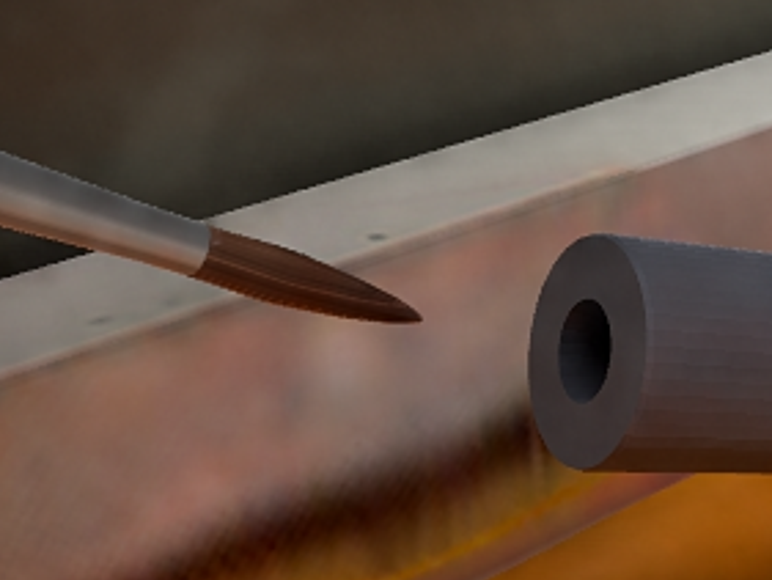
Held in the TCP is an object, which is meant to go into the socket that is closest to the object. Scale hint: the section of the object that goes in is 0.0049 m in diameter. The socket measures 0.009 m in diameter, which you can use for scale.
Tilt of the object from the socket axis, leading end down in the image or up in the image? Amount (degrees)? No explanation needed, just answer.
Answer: 11° down
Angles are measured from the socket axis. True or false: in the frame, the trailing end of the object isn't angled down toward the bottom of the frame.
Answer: True
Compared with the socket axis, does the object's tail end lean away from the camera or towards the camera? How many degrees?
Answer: 7° towards
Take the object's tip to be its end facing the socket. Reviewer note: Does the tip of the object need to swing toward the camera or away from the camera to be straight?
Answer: The tip needs to swing 7° toward the camera.
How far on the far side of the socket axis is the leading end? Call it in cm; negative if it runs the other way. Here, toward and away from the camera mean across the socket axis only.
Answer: -0.42
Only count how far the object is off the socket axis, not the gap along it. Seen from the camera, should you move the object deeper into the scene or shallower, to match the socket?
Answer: Deeper
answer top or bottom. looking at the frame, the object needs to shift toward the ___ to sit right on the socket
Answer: bottom
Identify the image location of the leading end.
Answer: (420, 319)
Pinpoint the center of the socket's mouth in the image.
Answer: (584, 350)
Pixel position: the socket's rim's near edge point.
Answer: (611, 353)
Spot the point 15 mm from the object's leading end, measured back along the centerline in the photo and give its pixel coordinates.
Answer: (242, 264)
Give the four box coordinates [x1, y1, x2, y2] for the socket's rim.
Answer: [558, 298, 611, 403]
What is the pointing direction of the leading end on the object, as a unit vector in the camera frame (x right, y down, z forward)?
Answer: [0.68, 0.31, 0.66]
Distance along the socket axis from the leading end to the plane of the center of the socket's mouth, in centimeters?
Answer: 1.71 cm
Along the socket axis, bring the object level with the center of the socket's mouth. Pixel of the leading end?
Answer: (610, 333)
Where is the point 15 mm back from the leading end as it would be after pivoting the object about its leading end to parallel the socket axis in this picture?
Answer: (224, 304)
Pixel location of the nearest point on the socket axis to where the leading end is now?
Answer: (396, 338)
